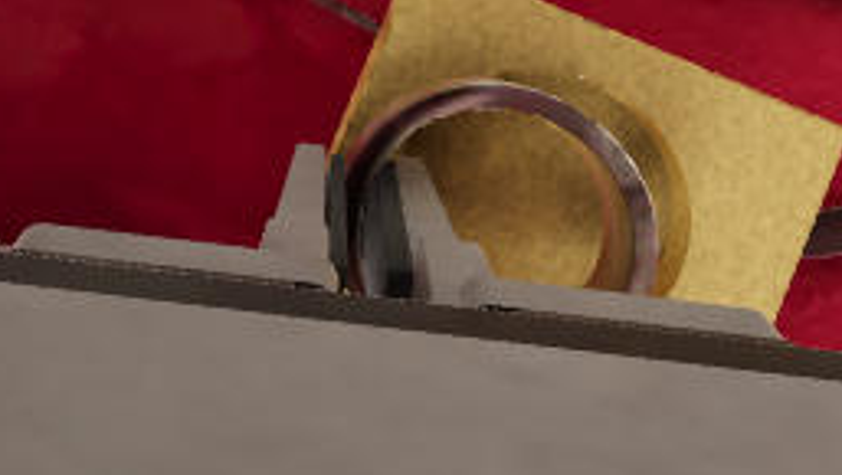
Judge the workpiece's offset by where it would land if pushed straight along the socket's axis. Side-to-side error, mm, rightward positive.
-9.8 mm
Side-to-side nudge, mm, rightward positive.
9.8 mm
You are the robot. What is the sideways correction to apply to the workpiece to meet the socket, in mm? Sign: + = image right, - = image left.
+9.8 mm
